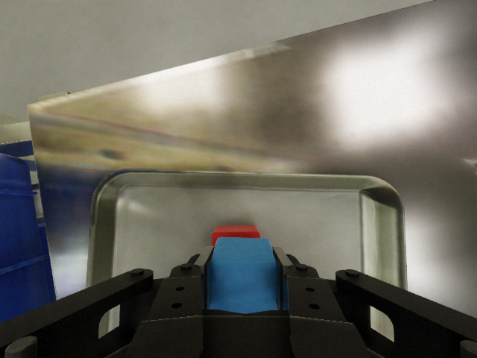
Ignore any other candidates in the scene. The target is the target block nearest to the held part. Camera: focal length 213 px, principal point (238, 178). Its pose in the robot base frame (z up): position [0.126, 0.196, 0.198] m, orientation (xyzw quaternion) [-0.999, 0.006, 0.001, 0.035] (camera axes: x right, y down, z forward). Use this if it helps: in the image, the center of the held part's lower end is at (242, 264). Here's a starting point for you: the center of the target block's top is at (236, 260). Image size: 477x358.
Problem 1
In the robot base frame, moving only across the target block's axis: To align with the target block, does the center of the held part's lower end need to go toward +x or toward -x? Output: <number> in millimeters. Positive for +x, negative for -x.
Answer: -4.5
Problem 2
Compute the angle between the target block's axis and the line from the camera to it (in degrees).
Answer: 17
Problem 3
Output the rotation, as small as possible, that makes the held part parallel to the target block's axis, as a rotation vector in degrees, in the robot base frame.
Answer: [-10, 1, 0]
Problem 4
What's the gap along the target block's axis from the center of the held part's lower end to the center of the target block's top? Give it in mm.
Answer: 13.4 mm
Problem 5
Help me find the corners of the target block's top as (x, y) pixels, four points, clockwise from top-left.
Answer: (211, 233), (259, 232), (260, 288), (212, 288)
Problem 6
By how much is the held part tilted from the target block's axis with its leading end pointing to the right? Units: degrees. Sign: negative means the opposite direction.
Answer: 1
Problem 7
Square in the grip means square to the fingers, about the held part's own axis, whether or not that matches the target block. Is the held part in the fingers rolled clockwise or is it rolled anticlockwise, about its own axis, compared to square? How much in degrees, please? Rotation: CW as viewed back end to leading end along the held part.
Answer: 2° clockwise
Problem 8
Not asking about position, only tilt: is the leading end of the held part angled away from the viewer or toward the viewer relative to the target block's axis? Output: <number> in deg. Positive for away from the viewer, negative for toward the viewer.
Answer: -10
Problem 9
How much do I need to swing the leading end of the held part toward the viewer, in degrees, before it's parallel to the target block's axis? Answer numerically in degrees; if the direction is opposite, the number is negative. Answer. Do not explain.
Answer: -10
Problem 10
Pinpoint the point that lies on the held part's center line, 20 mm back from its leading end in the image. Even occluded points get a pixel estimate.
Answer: (242, 281)
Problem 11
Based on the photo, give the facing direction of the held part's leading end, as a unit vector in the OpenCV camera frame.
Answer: [0.01, -0.10, 0.99]
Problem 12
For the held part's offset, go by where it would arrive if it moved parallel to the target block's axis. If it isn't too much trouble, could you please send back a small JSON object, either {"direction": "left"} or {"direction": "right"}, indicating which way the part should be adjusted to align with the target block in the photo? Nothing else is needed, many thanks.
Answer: {"direction": "left"}
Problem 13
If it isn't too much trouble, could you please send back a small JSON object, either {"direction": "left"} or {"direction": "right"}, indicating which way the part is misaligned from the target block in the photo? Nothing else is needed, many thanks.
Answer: {"direction": "right"}
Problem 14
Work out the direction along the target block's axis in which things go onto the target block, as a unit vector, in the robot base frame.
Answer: [0.00, 0.00, -1.00]
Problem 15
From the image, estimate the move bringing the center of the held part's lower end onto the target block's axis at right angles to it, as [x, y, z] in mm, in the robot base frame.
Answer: [-4.5, -1.6, 0.0]
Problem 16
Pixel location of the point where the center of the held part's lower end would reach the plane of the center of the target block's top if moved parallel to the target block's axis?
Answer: (242, 258)
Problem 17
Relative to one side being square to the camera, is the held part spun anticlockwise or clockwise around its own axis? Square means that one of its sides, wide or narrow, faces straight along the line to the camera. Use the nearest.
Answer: clockwise
